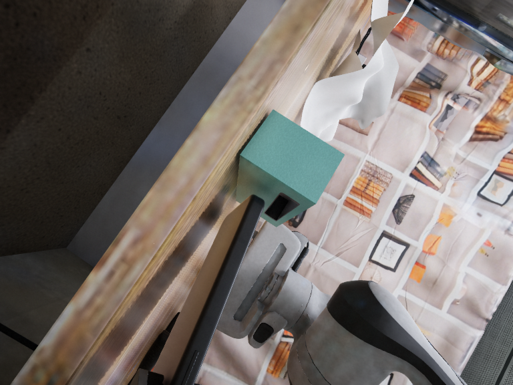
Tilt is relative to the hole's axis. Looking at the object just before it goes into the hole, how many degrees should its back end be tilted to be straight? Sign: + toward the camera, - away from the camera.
-12°

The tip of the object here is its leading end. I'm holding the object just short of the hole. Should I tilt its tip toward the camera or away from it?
Toward the camera.

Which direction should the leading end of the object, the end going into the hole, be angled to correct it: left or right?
right

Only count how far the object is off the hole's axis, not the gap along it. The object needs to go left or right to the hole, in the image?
Right

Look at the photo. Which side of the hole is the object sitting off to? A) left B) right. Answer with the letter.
A

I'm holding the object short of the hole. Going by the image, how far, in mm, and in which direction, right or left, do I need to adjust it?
26.3 mm, right

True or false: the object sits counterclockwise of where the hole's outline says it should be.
False.

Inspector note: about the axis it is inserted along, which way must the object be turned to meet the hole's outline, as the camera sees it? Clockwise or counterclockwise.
counterclockwise
